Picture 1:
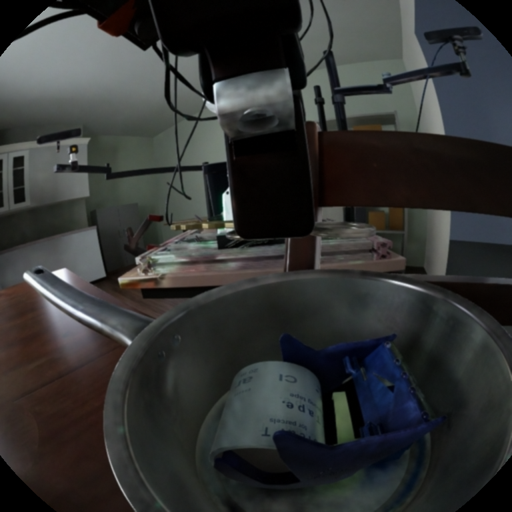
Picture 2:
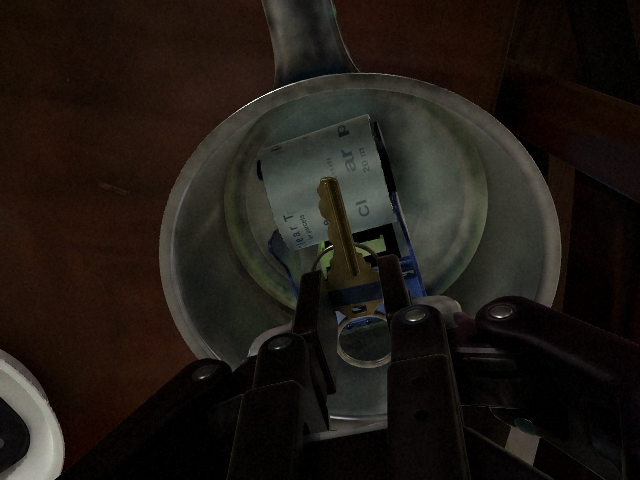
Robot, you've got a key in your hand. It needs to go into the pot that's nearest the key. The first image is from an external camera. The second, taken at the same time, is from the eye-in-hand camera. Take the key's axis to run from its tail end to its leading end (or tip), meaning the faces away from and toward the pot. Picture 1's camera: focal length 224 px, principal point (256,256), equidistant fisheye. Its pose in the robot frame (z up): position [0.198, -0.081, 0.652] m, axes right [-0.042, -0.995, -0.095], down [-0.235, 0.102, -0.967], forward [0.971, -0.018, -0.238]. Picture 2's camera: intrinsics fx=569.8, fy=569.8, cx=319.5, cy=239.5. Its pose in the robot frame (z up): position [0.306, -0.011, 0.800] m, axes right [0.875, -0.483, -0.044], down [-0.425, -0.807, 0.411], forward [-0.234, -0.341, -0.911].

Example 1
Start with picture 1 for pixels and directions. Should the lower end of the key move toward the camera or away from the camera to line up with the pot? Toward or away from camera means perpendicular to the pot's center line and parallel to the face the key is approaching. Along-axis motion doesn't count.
Toward
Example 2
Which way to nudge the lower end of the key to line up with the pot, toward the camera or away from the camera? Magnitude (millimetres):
Toward, 2 mm
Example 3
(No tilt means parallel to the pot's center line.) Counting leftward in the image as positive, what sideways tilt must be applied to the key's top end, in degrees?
2.9°
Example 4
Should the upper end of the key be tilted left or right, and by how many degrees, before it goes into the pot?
Left, 2.9 degrees
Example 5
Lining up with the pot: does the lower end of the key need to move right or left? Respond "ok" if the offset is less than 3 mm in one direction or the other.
Right
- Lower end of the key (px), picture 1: (301,234)
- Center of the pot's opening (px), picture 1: (328,335)
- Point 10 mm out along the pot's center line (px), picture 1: (330,311)
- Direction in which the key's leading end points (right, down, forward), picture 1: [0.04, 0.97, 0.24]
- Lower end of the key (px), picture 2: (358,305)
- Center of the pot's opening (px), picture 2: (356,277)
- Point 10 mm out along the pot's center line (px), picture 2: (357,290)
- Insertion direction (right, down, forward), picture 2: [0.04, -0.41, 0.91]
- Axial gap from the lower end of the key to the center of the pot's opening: 36 mm
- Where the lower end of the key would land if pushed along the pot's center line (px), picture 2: (356,256)
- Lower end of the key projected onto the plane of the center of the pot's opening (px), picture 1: (303,332)
